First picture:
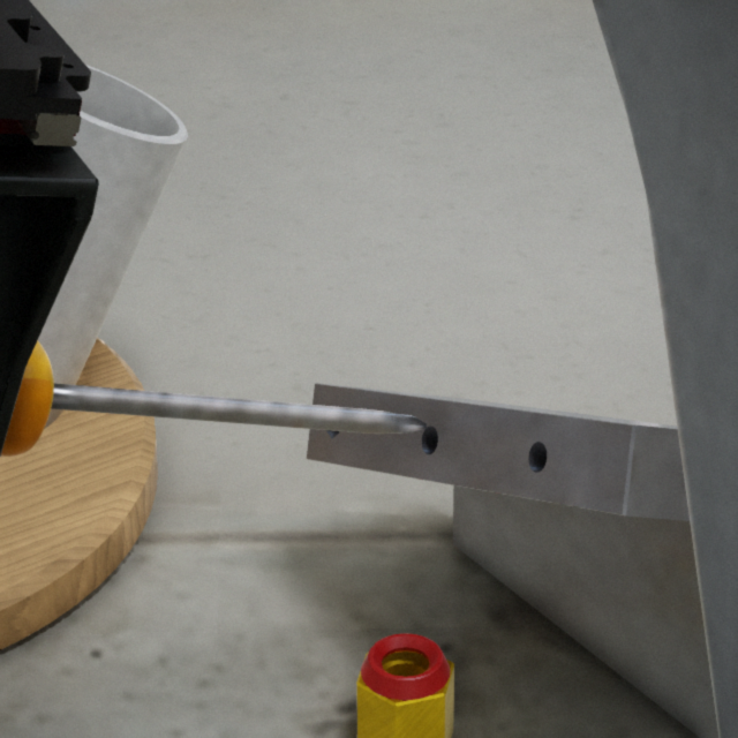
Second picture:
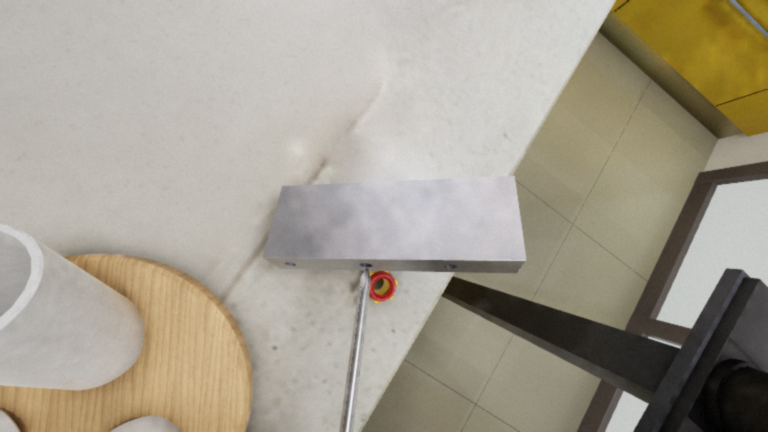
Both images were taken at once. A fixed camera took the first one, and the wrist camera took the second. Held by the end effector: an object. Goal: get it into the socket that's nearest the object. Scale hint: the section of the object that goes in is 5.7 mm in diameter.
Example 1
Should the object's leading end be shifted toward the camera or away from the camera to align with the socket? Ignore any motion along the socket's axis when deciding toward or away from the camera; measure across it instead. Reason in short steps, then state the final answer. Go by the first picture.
The first picture: leading end at (426, 426), socket at (429, 440)
The second picture: leading end at (367, 268), socket at (365, 265)
Let g be the gap along the axis, d the offset away from the first picture's camera, and s the offset downward in the first picture
s ≈ -3.3 mm
In the first picture it looks 1.2 mm out along the axis: 0.83 g + 0.56 d = 1.2
In the second picture it looks 0.8 mm across the axis (right is positive): -0.95 d + 0.31 s = 0.8
Solving: g = 2.7 mm, d = -1.9 mm
Answer: away
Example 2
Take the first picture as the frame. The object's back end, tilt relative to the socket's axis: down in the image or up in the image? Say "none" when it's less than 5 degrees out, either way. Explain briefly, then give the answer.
Leading end at (426, 426)
50 mm back along its center line: (243, 410)
If it were straight, that would be at (246, 408)
The difference has a component of 2.5 px down in the image
At about 4.34 px/mm, that's 2.5 / 4.34 = 0.6 mm
Its back end leans asin(0.6 / 50) = 1° that way, so its leading end points up in the image
Answer: none
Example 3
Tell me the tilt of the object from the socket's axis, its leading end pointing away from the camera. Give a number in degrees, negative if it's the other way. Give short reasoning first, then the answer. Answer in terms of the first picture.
If it were straight, the object would be seen about 56° from end-on
It's seen about 58° from end-on
Its back end leans 58 - 56 = 2° away from the camera, so its leading end points toward the camera
Answer: -2
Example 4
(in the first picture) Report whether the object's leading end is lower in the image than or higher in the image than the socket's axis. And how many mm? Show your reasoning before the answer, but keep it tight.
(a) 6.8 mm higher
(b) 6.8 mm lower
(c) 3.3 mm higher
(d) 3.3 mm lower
Leading end at (426, 426), socket at (429, 440)
Gap along the axis ≈ 2.7 mm
Pushed straight in, it lands at (435, 427)
Its miss has a component of 13.9 px up in the image
Scale that way ≈ 4.15 px/mm
Offset = 13.9 / 4.15 = 3.3 mm
Answer: c
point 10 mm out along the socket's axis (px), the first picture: (395, 437)
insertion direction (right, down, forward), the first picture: [0.84, 0.09, 0.54]
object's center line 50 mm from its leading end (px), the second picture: (352, 376)
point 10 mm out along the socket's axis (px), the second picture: (363, 283)
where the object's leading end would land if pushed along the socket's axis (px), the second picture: (367, 263)
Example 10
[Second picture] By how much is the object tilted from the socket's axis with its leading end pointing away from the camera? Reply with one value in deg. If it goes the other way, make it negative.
-1
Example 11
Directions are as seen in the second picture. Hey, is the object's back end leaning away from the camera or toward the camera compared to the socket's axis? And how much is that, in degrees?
away, 1 degree
